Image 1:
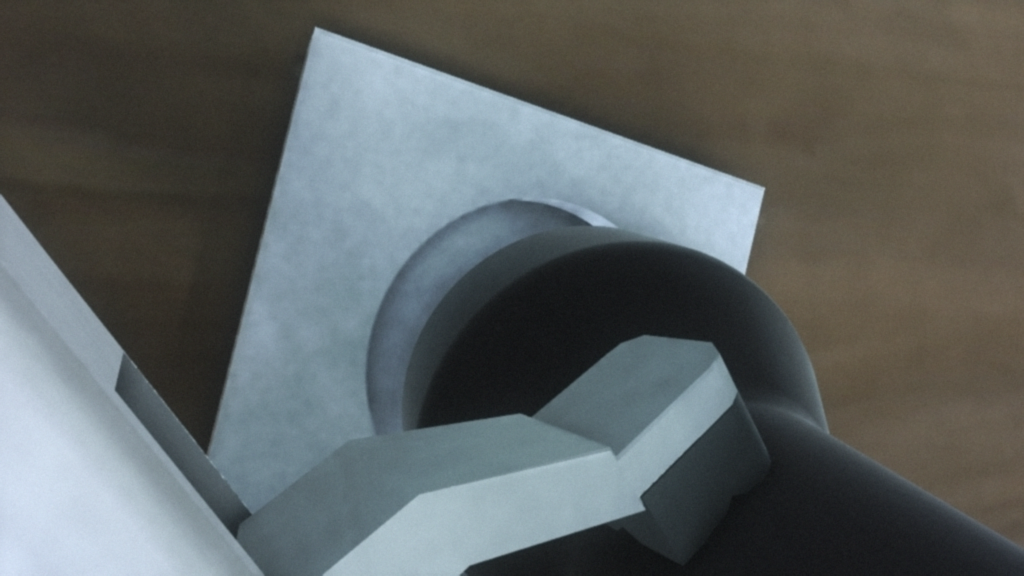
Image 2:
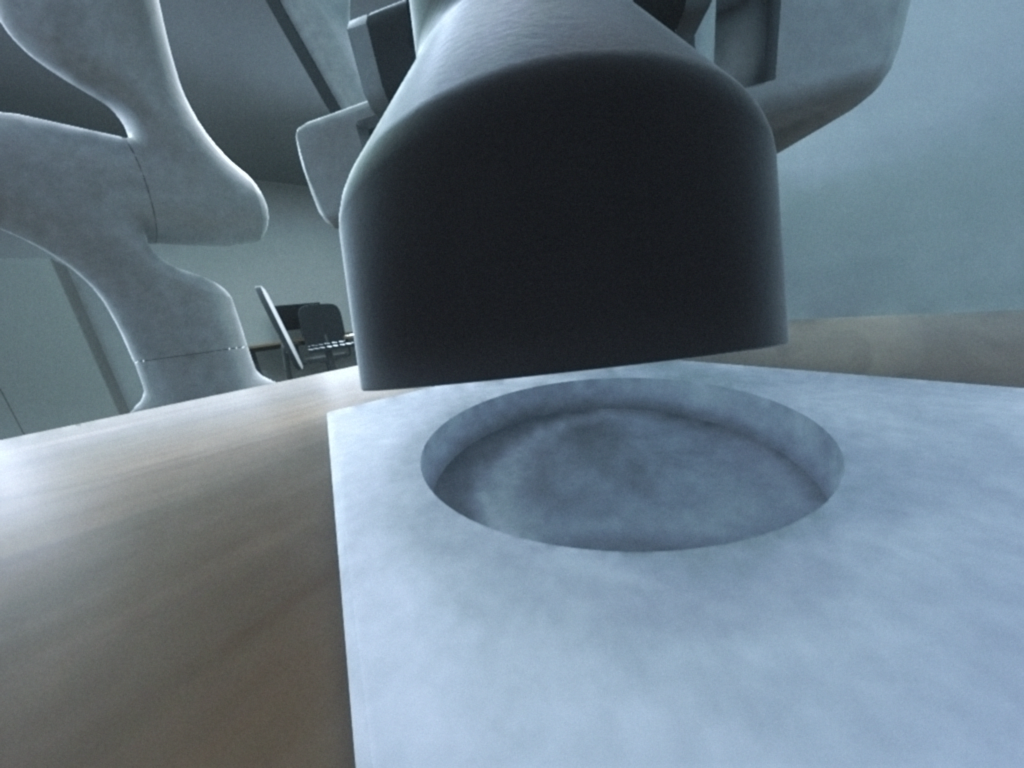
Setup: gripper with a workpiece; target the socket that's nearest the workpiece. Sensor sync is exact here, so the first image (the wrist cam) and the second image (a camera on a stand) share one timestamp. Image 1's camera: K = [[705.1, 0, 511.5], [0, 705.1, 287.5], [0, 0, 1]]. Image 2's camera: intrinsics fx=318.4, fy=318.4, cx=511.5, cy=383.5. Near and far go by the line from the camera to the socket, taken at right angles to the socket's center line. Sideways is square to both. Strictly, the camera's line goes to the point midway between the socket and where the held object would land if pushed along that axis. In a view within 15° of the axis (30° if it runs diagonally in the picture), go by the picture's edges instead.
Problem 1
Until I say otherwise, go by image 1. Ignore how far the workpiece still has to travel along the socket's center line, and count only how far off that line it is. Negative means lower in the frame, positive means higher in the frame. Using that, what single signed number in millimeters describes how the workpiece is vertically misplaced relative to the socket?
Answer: -3.2 mm
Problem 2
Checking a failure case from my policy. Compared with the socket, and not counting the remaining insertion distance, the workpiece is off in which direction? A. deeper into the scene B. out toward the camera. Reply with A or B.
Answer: A
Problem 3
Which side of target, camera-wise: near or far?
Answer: Far.
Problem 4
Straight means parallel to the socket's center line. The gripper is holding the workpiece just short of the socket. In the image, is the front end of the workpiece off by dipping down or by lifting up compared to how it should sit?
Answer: up
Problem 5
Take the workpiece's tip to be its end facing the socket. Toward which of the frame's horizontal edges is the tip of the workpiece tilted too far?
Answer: Toward the top edge
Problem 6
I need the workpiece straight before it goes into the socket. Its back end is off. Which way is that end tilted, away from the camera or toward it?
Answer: Toward the camera.
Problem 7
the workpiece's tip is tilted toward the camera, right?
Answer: no
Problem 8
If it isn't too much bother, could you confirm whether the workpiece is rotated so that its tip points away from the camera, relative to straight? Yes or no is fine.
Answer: Yes
